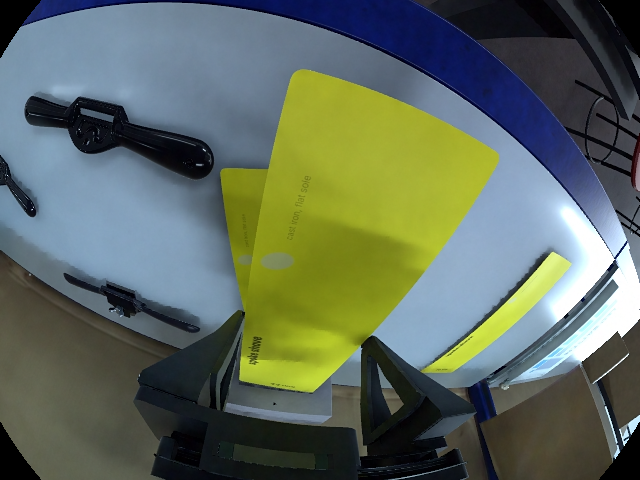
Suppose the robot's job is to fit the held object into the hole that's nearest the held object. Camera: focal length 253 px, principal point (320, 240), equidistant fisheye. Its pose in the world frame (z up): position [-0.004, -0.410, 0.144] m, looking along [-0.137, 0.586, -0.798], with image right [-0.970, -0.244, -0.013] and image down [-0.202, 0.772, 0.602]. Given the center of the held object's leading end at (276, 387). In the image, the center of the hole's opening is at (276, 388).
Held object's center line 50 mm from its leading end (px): (284, 372)
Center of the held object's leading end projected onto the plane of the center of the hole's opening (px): (275, 388)
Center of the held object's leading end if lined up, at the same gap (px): (276, 387)
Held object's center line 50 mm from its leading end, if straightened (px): (282, 369)

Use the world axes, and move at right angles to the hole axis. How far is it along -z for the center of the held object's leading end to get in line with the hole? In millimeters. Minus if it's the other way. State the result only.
-0.5

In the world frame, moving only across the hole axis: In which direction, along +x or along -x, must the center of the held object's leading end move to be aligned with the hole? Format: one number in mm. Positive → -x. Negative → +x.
0.1

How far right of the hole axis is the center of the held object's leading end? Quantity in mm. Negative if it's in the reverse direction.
-0.2

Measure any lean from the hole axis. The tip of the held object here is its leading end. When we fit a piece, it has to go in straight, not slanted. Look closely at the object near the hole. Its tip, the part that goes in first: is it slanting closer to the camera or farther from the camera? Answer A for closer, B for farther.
B

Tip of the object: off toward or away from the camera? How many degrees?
Away, 2.3°

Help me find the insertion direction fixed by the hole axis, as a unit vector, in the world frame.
[0.00, 1.00, 0.00]

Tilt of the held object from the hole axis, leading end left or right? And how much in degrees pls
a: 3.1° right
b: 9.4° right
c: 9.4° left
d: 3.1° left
d

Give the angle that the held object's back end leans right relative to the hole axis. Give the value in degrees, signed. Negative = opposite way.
3.1

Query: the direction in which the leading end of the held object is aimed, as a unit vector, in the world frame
[0.04, 1.00, -0.05]
